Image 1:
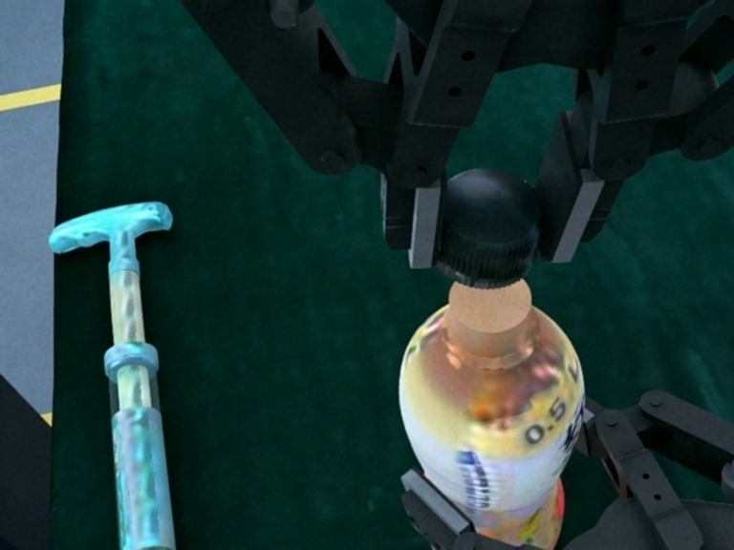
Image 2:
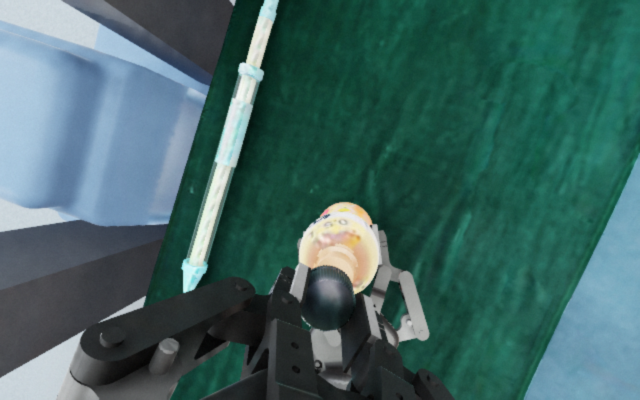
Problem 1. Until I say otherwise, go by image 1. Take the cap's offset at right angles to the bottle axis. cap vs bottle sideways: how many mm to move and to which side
2 mm, right

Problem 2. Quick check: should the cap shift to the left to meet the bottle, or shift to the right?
It should shift to the right.

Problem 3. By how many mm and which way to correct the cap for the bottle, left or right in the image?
2 mm right

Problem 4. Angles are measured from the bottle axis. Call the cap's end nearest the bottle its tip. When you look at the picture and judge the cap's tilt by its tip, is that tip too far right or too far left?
The tip is too far left.

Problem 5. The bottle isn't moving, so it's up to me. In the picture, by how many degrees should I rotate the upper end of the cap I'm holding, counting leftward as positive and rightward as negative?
7°

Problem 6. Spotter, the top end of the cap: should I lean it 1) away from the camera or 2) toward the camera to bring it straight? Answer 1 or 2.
2

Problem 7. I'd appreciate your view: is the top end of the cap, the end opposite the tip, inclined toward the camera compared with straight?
No

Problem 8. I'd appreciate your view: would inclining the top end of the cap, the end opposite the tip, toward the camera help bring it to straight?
Yes

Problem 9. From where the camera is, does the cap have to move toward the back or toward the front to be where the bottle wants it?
back

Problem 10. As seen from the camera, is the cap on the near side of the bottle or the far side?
near
